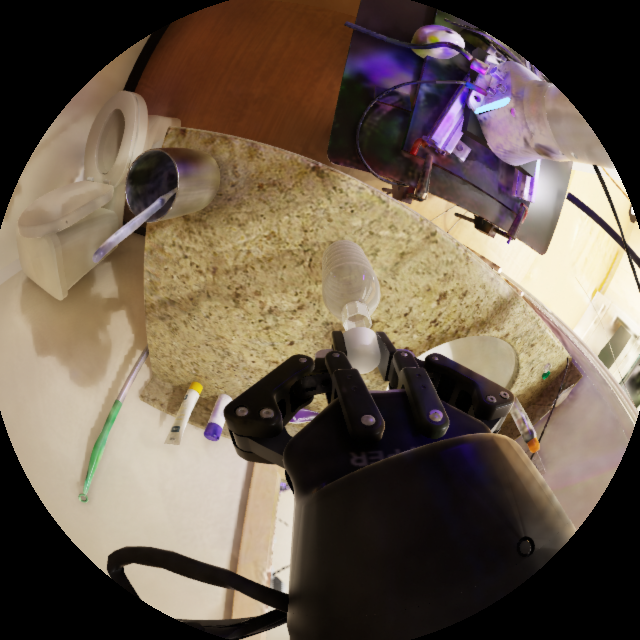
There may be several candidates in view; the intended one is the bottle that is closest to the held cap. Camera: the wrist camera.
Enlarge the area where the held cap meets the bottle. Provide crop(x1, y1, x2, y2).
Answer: crop(310, 280, 410, 380)
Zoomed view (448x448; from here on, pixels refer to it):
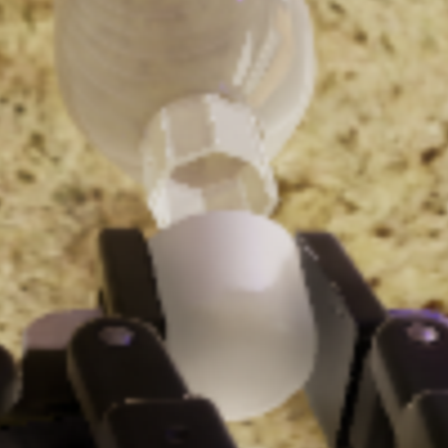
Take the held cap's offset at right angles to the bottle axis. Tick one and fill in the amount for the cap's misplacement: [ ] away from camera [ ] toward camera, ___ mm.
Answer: Away from camera, 4.5 mm
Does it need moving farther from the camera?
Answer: No.
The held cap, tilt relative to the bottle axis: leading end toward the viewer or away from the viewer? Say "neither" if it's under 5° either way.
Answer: toward
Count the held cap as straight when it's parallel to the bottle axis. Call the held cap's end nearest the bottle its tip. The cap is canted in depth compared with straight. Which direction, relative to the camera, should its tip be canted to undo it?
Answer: Away from the camera
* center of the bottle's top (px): (213, 201)
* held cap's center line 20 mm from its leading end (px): (231, 364)
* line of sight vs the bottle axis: 35°
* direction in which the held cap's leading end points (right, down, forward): [-0.01, -0.64, 0.76]
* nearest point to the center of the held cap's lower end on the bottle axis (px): (222, 249)
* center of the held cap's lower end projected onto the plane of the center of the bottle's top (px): (207, 223)
